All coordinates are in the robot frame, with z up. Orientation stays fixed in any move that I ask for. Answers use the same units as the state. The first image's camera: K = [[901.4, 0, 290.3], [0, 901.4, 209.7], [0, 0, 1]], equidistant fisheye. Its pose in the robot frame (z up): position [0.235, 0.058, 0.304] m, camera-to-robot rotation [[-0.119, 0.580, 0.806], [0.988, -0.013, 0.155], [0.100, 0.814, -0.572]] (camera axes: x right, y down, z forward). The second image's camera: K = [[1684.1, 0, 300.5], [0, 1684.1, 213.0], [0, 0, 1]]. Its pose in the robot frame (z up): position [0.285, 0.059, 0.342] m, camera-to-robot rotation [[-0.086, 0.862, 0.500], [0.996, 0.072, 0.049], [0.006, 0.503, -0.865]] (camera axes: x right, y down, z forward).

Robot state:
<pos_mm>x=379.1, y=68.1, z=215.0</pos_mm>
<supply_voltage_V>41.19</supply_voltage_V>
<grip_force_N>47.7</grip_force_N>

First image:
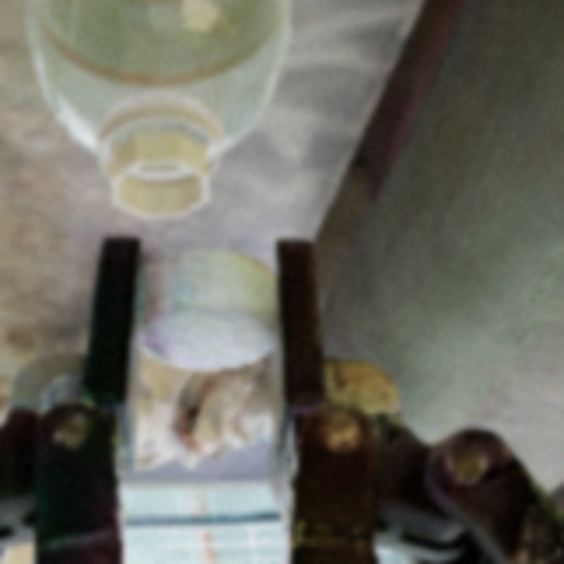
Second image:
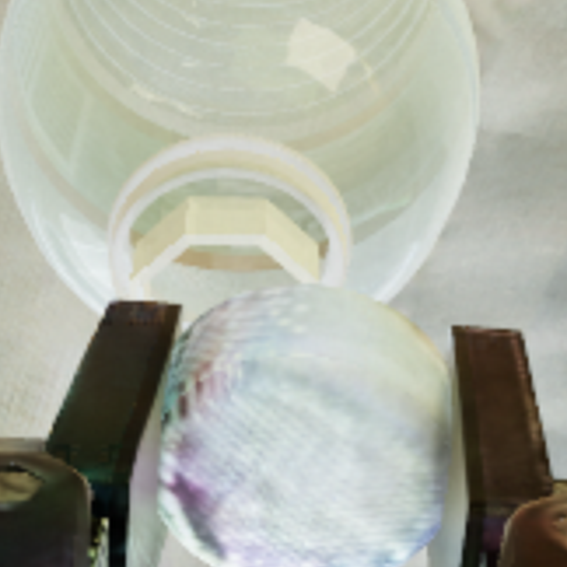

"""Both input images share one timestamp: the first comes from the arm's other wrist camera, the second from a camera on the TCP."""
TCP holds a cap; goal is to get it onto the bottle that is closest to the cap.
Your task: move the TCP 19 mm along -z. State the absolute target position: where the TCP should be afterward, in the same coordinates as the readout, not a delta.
x=379.1, y=68.1, z=196.0

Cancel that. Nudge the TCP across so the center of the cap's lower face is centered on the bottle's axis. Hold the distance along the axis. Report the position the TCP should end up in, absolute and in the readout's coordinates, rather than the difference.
x=389.4, y=60.5, z=215.0

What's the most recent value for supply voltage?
41.19 V
